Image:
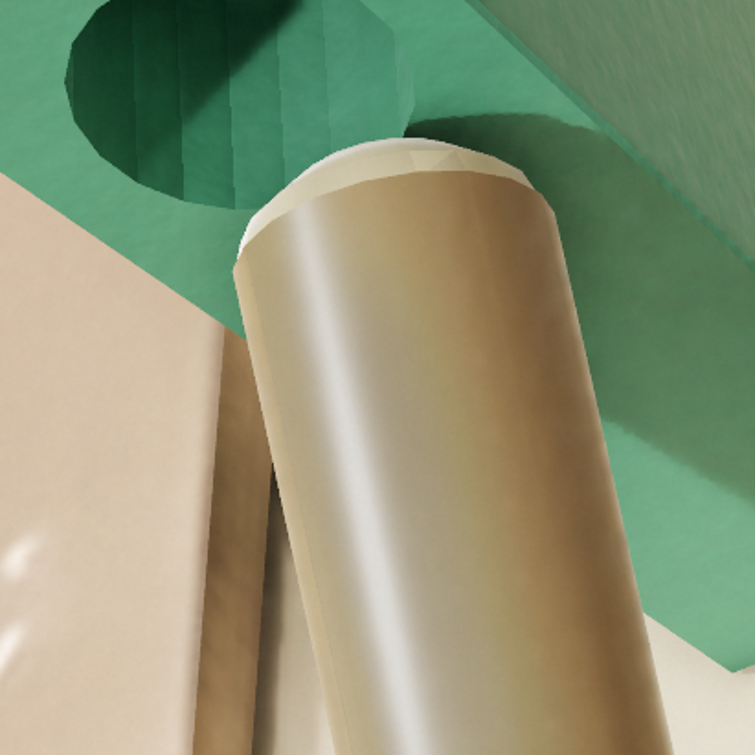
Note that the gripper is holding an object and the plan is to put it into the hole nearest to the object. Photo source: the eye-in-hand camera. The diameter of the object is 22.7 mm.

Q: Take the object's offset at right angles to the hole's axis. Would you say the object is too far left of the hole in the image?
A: No
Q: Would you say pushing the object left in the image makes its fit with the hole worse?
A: No
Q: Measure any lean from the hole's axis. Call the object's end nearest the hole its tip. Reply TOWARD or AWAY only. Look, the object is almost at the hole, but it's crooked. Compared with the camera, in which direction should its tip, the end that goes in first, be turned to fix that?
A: AWAY
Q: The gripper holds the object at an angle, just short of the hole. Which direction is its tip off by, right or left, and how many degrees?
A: Left, 9 degrees
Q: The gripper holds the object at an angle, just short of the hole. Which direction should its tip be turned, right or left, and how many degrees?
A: Right, 9 degrees
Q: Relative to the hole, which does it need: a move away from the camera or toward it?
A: toward
